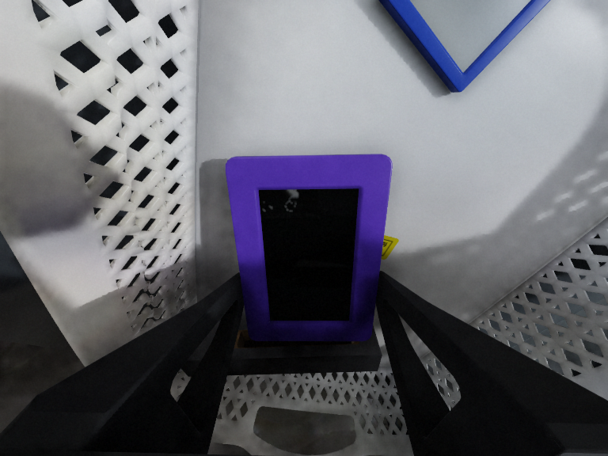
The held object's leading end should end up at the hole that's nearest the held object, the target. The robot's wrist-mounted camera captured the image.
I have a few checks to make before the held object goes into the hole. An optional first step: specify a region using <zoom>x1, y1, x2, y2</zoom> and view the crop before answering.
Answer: <zoom>170, 80, 490, 400</zoom>
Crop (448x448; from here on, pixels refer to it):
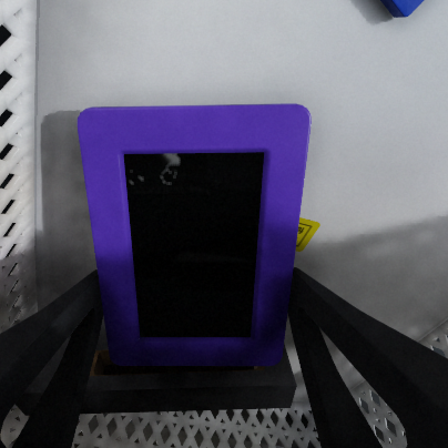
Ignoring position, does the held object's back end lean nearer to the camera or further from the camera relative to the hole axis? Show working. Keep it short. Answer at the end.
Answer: If it were straight, the held object would be seen about 28° from end-on
It's seen about 42° from end-on
Its back end leans 42 - 28 = 14° further from the camera, so its leading end points nearer to the camera
Final answer: further
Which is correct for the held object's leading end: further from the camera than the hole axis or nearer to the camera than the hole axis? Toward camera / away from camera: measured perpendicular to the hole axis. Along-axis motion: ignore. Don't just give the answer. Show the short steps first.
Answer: Leading end at (195, 360), hole at (175, 359)
Gap along the axis ≈ 12.4 mm
Pushed straight in, it lands at (196, 374)
Its miss has a component of 19.0 px nearer to the camera
Scale that way ≈ 2.13 px/mm
Offset = 19.0 / 2.13 = 8.9 mm
Final answer: nearer
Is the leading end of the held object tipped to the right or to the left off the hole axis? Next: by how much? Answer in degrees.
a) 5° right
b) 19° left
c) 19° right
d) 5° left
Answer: d
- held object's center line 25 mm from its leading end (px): (194, 314)
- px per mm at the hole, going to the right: 2.1
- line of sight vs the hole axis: 29°
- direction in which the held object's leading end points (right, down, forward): [0.02, 0.94, 0.33]
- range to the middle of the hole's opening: 15.6 cm
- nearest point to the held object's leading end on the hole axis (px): (172, 345)
